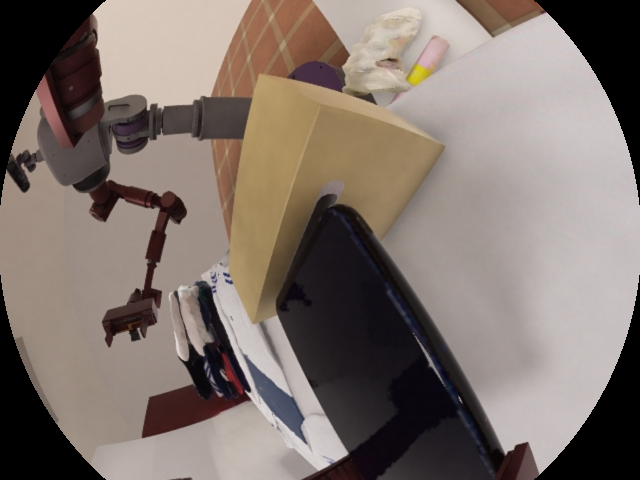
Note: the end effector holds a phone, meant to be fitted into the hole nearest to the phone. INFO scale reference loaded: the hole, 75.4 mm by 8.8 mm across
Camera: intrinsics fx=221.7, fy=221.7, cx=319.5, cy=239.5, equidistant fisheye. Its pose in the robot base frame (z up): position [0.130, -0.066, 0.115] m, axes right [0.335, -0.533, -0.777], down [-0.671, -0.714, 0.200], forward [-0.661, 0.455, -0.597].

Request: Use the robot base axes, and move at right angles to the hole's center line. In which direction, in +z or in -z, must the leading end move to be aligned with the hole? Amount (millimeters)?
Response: -z, 3.5 mm
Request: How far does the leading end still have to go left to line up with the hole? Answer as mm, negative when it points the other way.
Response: -0.2
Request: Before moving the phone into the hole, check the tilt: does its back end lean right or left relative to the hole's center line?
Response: Left
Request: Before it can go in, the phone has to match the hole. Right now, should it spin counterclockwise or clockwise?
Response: counterclockwise
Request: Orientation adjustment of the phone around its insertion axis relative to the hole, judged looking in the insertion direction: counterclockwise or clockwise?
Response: counterclockwise
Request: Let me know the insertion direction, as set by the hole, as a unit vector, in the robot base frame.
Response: [0.00, 1.00, 0.00]
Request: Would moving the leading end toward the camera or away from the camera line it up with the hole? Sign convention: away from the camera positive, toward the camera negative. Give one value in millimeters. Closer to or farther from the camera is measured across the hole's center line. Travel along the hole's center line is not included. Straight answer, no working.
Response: 6.1
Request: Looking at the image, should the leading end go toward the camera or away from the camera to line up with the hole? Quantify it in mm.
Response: Away, 6.1 mm
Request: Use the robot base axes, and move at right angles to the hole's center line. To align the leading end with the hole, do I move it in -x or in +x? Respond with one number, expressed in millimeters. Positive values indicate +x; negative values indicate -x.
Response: -5.0
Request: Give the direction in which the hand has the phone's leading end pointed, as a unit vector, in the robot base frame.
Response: [0.04, 0.99, -0.10]
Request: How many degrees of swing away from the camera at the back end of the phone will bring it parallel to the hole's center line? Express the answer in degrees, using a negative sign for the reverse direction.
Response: 1
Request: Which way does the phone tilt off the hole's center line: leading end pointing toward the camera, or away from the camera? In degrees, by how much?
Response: Away, 1°
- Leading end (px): (299, 262)
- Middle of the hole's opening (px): (299, 262)
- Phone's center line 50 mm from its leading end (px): (357, 375)
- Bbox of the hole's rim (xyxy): [275, 192, 340, 304]
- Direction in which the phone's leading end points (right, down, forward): [-0.44, -0.76, 0.49]
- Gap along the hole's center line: 2.9 mm
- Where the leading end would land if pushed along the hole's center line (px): (295, 257)
